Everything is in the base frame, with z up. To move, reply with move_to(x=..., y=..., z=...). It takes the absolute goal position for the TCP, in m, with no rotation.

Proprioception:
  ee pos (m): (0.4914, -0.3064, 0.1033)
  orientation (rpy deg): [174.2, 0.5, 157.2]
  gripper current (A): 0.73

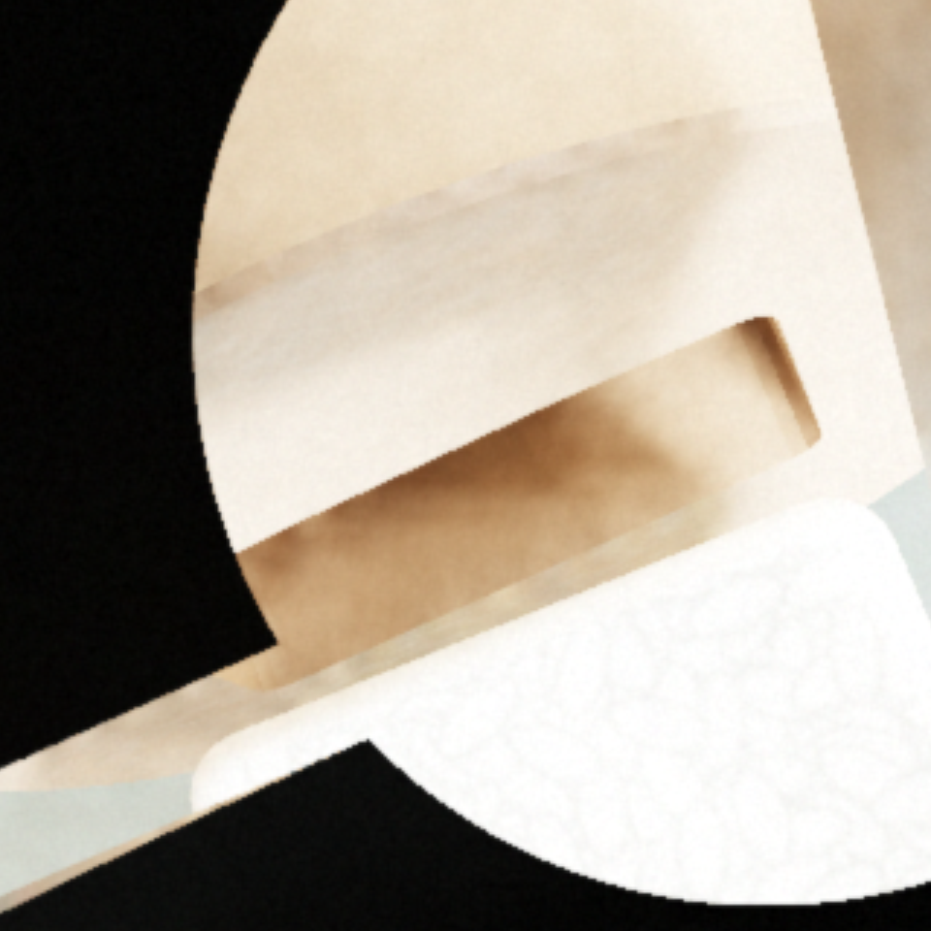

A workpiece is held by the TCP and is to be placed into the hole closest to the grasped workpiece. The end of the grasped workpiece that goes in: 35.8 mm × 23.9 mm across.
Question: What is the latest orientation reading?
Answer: [174.2, 0.5, 157.2]
